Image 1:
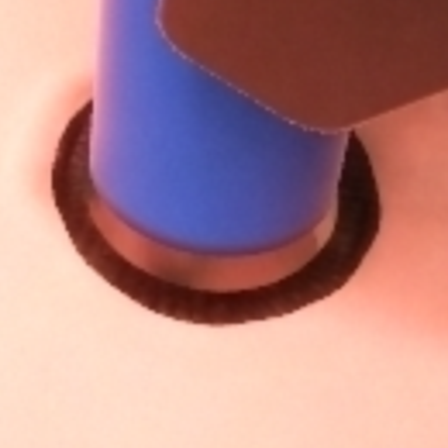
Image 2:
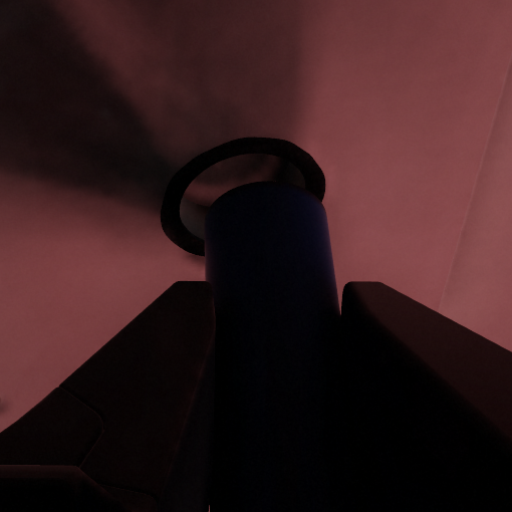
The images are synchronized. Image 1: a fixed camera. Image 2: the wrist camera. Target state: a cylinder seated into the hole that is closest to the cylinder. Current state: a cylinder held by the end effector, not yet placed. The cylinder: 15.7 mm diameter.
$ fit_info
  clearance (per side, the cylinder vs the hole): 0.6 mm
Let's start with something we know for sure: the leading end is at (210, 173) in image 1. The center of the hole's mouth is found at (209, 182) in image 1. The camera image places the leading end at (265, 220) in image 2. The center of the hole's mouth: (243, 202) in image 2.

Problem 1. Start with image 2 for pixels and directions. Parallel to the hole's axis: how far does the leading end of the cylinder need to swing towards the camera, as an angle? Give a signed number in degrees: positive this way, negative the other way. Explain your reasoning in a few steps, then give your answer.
If it were straight, the cylinder would be seen about 48° from end-on
It's seen about 49° from end-on
Its tail end leans 49 - 48 = 1° away from the camera, so its leading end points towards the camera
=> -1

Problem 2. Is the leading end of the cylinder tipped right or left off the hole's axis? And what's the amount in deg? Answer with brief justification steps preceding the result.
Leading end at (265, 220)
30 mm back along its center line: (281, 429)
If it were straight, that would be at (332, 417)
The difference has a component of 51.9 px left
At about 9.37 px/mm, that's 51.9 / 9.37 = 5.5 mm
Its tail end leans asin(5.5 / 30) = 11° that way, so its leading end points right
=> 11° right

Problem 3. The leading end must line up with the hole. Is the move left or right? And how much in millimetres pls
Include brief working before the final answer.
Leading end at (265, 220), hole at (243, 202)
Gap along the axis ≈ 3.9 mm
Pushed straight in, it lands at (258, 199)
Its miss has a component of 14.7 px right
Scale that way ≈ 7.62 px/mm
Offset = 14.7 / 7.62 = 1.9 mm
=> 1.9 mm left
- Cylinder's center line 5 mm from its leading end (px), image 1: (218, 116)
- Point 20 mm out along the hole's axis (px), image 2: (281, 320)
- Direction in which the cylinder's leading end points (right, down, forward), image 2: [0.01, -0.73, 0.69]
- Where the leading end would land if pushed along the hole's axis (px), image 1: (204, 206)

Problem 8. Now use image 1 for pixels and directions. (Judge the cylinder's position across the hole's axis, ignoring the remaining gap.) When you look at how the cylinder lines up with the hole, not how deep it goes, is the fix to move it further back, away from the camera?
Yes

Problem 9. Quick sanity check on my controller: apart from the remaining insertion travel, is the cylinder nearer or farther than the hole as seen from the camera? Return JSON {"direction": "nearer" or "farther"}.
{"direction": "nearer"}
